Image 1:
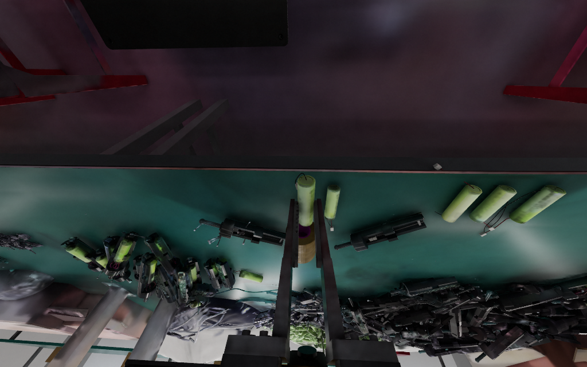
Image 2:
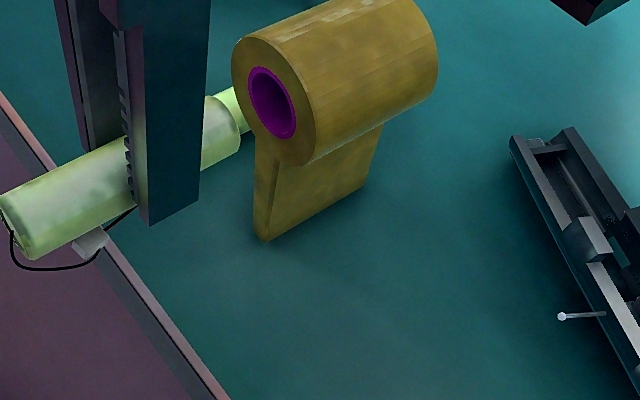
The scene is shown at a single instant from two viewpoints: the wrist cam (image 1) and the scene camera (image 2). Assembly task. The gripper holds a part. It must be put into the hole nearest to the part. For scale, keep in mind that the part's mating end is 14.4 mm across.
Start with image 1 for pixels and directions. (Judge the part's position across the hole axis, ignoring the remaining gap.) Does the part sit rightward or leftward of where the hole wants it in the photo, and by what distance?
Rightward, 3 mm
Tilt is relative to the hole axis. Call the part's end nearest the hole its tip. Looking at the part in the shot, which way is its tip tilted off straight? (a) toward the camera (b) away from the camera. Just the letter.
a
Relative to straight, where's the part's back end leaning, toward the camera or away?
It's leaning away from the camera.
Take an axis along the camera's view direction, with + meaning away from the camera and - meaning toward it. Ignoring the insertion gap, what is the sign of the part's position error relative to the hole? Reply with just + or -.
+
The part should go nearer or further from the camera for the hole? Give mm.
Nearer, 4 mm.
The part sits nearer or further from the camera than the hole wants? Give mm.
Further, 4 mm.
